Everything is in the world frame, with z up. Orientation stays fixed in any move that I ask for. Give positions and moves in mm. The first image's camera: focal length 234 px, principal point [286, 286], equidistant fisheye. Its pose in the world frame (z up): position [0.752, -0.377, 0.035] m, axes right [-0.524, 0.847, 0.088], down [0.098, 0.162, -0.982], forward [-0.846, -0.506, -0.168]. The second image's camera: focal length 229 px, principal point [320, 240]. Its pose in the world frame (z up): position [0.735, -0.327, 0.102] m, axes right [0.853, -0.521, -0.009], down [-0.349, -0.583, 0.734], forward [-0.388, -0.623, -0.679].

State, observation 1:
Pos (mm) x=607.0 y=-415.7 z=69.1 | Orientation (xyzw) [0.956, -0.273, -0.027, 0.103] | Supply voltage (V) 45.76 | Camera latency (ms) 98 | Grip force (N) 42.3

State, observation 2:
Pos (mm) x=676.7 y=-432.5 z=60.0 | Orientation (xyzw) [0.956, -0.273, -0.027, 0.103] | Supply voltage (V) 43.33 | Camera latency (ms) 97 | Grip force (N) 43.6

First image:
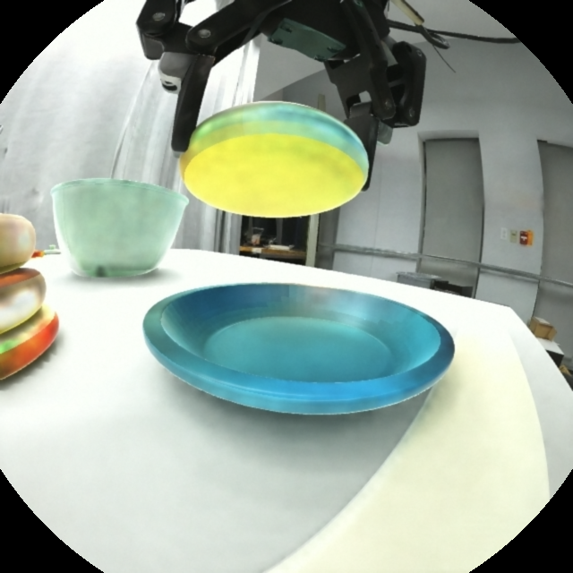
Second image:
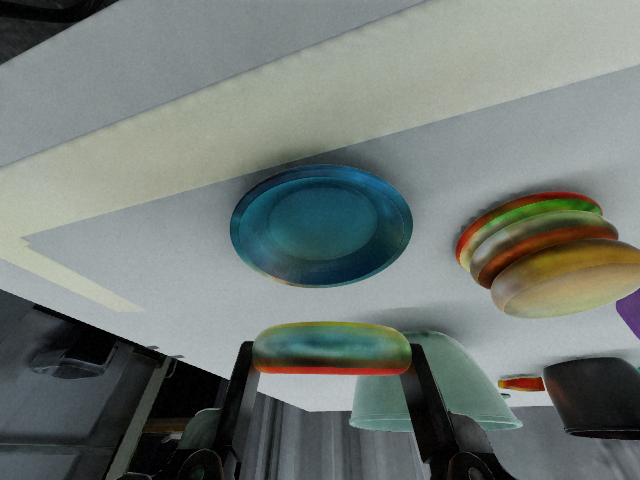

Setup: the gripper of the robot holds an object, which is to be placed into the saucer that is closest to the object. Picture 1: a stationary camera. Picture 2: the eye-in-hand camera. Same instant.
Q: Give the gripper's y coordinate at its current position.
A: -432.5
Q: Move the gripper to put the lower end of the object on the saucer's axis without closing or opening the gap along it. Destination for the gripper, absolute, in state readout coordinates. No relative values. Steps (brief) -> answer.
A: Now at x=676.7 y=-432.5 z=60.0
Move by x=6.8 y=21.8 z=0.0
x: 676.7 + 6.8 = 683.5
y: -432.5 + 21.8 = -410.7
z: 60.0 + 0.0 = 60.0
Answer: x=683.5 y=-410.7 z=60.0
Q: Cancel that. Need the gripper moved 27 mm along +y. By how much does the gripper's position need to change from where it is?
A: x=0.0 y=27.0 z=0.0
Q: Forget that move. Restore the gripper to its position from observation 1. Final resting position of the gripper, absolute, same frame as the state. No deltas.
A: x=607.0 y=-415.7 z=69.1
